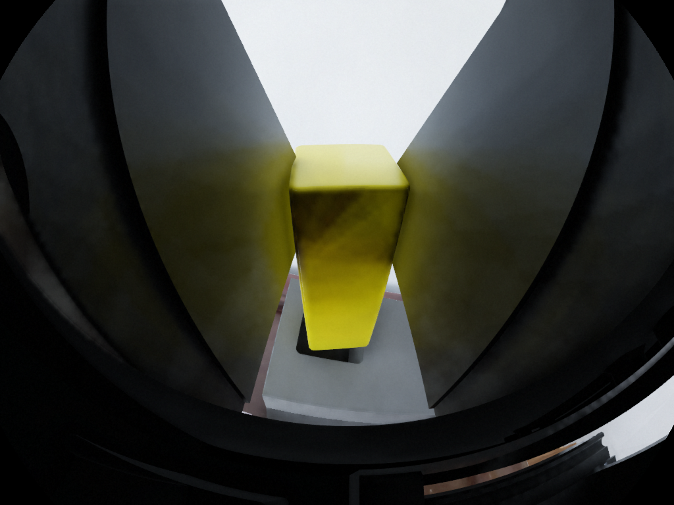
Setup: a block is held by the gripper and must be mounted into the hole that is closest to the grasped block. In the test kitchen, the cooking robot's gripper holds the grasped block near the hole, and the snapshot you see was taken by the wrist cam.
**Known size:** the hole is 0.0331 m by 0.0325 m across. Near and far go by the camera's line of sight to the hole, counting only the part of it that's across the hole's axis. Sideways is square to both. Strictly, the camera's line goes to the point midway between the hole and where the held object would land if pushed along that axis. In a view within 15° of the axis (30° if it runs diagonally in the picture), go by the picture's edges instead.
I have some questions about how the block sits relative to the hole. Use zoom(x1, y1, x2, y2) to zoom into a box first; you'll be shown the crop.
zoom(230, 130, 580, 480)
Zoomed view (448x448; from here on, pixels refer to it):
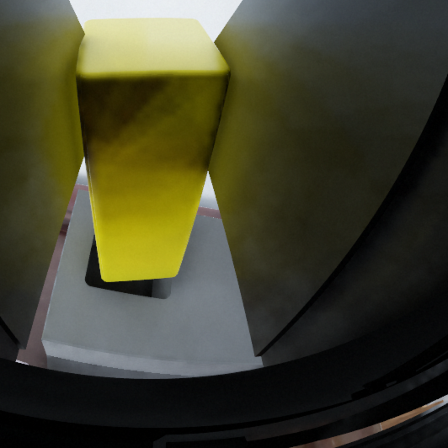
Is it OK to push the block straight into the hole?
No. Swing the block's back end 11° to the right, pivoting on its leading end. Roll it 11° clockwise, as seen from its back end. Then push it straight in.
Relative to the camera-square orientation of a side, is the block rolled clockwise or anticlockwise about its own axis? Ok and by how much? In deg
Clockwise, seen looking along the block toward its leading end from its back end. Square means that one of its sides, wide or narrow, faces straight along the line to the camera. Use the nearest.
8° anticlockwise
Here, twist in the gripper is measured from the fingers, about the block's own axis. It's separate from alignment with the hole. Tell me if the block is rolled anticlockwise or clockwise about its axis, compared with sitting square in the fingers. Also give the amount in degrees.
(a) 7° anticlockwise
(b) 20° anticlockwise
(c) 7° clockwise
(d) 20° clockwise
a
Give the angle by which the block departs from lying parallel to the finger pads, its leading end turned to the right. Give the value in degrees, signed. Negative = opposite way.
0
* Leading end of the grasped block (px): [136, 247]
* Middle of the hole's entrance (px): [132, 253]
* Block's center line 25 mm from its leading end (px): [139, 207]
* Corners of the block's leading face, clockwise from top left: [99, 219], [167, 215], [178, 277], [101, 283]
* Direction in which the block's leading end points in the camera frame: [-0.03, 0.71, 0.70]
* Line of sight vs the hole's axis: 27°
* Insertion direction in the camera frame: [-0.21, 0.64, 0.74]
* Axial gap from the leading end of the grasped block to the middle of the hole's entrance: 5.8 mm
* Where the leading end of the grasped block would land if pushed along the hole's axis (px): [133, 253]
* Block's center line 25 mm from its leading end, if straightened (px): [153, 214]
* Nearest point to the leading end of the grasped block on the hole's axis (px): [136, 247]
